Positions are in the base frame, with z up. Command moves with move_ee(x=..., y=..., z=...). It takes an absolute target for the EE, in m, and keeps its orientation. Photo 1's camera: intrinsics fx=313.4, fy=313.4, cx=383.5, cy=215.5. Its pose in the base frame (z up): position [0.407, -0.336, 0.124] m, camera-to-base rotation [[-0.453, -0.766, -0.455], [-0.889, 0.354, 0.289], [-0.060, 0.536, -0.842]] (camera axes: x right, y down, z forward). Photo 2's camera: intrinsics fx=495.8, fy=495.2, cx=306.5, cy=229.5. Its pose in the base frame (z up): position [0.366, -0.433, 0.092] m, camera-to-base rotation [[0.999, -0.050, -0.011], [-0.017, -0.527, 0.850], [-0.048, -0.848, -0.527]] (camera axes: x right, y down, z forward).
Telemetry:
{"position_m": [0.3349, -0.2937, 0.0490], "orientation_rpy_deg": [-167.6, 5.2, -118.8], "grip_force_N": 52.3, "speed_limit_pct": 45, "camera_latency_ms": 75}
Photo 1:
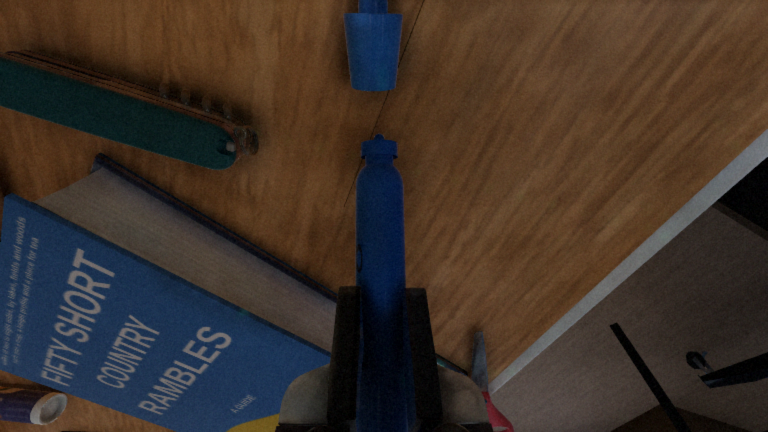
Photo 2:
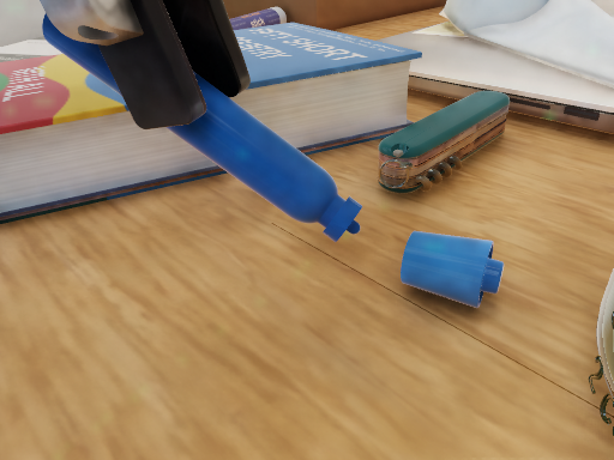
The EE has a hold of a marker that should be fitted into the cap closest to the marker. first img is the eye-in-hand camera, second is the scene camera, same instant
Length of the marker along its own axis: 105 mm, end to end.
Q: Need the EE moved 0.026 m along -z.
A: move_ee(x=0.3349, y=-0.2937, z=0.0230)
